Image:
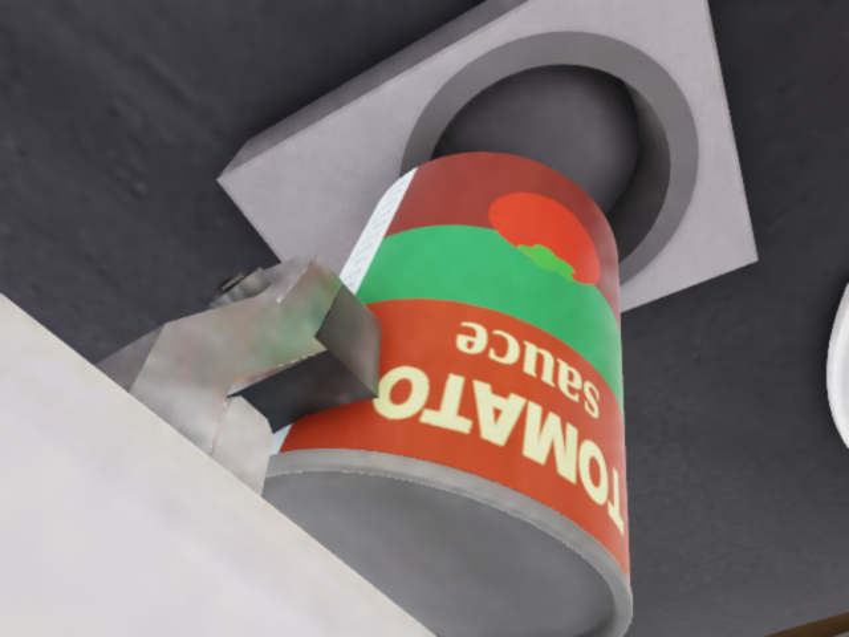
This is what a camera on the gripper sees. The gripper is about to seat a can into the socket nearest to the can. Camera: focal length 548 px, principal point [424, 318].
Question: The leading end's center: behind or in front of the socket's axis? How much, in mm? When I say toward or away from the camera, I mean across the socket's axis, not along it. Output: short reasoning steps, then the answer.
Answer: Leading end at [486, 266], socket at [545, 194]
Gap along the axis ≈ 22.0 mm
Pushed straight in, it lands at [480, 226]
Its miss has a component of 12.6 px away from the viewer
Scale that way ≈ 3.19 px/mm
Offset = 12.6 / 3.19 = 3.9 mm
Answer: behind, 3.9 mm

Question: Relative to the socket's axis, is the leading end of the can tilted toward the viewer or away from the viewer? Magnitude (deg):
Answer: toward, 3°

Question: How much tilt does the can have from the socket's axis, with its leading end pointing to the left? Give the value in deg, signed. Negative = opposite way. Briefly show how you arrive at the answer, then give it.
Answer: Leading end at [486, 266]
50 mm back along its center line: [449, 425]
If it were straight, that would be at [509, 409]
The difference has a component of 64.2 px to the left
At about 5.28 px/mm, that's 64.2 / 5.28 = 12.2 mm
Its tail end leans asin(12.2 / 50) = 14° that way, so its leading end points to the right
Answer: -14
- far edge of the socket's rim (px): [566, 289]
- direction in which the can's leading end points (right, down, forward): [0.23, -0.67, 0.70]
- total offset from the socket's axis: 19.9 mm
